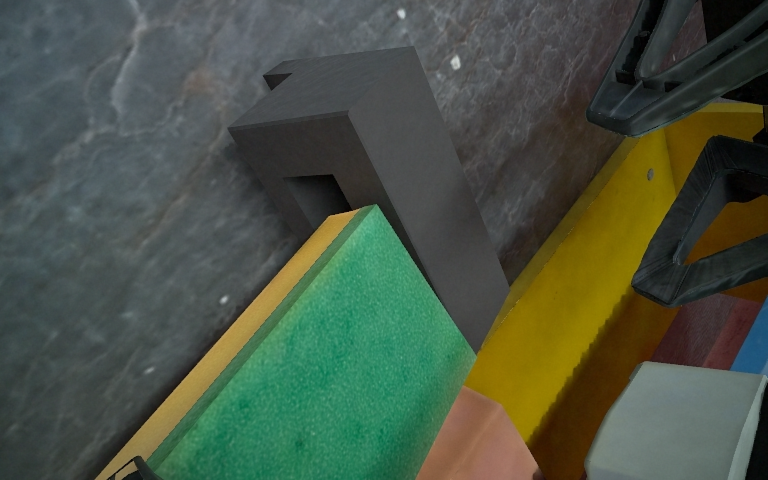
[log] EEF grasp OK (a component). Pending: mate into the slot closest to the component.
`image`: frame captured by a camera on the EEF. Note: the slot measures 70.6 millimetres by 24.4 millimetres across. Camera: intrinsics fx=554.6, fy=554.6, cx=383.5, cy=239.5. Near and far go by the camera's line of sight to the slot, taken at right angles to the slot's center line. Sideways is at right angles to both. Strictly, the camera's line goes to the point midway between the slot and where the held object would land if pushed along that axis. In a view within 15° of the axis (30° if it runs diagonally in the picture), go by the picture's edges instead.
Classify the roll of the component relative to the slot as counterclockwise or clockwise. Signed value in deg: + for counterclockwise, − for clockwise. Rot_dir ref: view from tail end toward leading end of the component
10
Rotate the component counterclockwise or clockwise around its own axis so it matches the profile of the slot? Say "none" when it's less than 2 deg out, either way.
Clockwise
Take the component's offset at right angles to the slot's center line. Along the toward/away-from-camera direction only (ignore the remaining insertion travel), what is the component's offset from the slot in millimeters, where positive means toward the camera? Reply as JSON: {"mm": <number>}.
{"mm": 9.8}
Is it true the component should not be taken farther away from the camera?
No
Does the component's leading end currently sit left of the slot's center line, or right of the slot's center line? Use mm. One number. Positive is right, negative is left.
21.5
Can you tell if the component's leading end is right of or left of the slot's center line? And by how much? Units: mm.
Right, 21.5 mm
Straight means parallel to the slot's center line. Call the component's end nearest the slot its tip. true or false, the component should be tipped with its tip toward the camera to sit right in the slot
true
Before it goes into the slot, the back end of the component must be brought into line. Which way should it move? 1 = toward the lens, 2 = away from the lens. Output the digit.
2
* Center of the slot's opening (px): [353, 255]
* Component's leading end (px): [406, 287]
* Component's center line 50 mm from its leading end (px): [324, 410]
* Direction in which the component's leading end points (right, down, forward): [0.49, -0.65, 0.59]
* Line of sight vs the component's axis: 57 deg
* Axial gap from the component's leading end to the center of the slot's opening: 3.4 mm
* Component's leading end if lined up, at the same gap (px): [347, 262]
